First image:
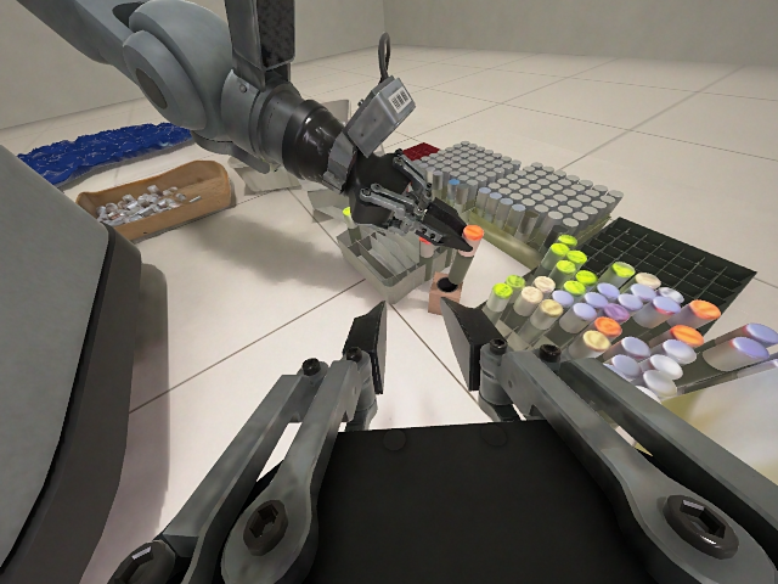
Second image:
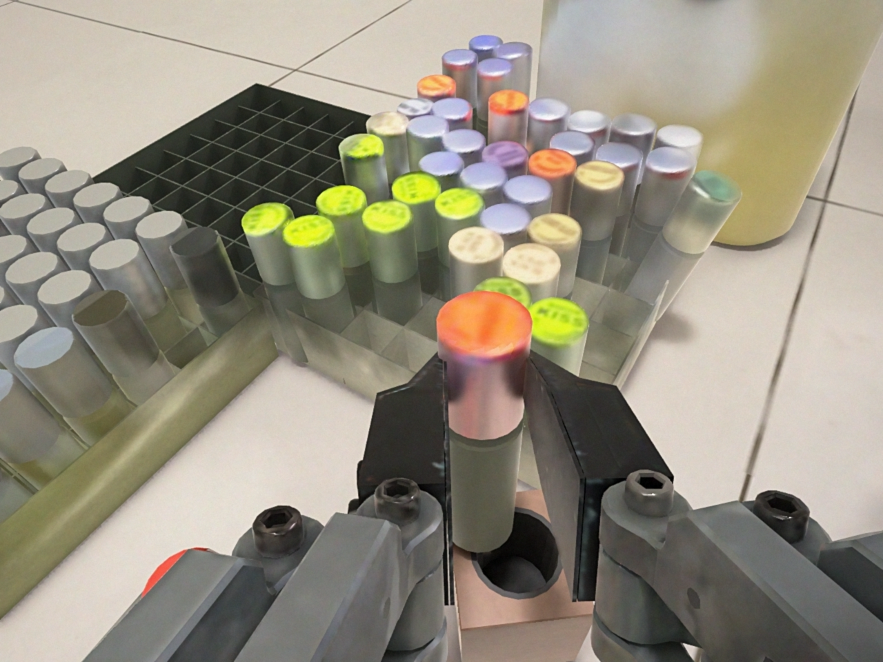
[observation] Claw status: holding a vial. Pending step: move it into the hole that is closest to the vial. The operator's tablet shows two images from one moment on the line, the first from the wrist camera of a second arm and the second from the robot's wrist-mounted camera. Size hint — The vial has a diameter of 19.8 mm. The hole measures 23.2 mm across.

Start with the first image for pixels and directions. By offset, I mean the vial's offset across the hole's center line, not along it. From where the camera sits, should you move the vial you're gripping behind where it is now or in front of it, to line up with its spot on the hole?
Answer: In front
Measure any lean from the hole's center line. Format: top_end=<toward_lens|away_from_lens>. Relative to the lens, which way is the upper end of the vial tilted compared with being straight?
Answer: top_end=toward_lens
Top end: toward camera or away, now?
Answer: toward
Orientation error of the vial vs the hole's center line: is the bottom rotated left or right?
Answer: left
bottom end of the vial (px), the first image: [455, 278]
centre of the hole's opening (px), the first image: [447, 284]
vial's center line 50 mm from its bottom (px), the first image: [466, 250]
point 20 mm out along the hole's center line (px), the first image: [449, 274]
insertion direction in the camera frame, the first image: [0.09, 0.61, 0.79]
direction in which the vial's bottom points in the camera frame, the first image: [0.00, 0.56, 0.83]
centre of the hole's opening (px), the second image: [516, 550]
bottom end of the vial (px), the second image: [478, 523]
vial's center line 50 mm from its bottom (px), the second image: [481, 408]
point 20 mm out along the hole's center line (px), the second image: [521, 519]
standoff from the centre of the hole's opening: 2.6 mm
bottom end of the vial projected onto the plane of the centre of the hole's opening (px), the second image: [478, 527]
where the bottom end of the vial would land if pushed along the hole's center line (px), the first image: [455, 280]
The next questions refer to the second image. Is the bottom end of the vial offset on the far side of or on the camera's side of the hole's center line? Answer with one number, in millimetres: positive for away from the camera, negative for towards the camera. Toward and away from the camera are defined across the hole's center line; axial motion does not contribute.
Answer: 5.6
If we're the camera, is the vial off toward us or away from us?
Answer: away from us
